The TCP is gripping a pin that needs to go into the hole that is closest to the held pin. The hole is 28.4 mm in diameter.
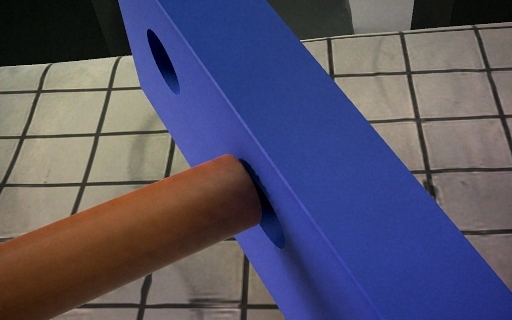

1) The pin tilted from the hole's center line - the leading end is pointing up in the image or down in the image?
Down
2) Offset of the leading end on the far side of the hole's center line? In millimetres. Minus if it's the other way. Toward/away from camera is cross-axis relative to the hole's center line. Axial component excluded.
-4
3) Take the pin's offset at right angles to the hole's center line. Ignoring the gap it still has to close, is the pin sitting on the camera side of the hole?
Yes
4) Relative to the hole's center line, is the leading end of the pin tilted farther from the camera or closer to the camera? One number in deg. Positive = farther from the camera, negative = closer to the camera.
5
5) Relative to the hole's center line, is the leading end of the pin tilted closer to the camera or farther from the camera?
Farther
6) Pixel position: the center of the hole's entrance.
(263, 212)
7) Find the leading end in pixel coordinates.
(243, 188)
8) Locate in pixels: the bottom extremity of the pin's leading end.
(259, 224)
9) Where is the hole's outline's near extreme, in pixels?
(273, 207)
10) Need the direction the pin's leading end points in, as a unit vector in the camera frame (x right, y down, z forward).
[0.87, -0.36, 0.35]
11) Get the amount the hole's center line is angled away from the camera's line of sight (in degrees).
76°
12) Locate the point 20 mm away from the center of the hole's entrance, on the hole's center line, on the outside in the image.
(211, 239)
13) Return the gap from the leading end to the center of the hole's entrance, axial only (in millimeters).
3 mm
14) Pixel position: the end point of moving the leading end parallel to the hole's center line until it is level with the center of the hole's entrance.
(251, 184)
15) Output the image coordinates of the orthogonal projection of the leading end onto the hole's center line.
(255, 216)
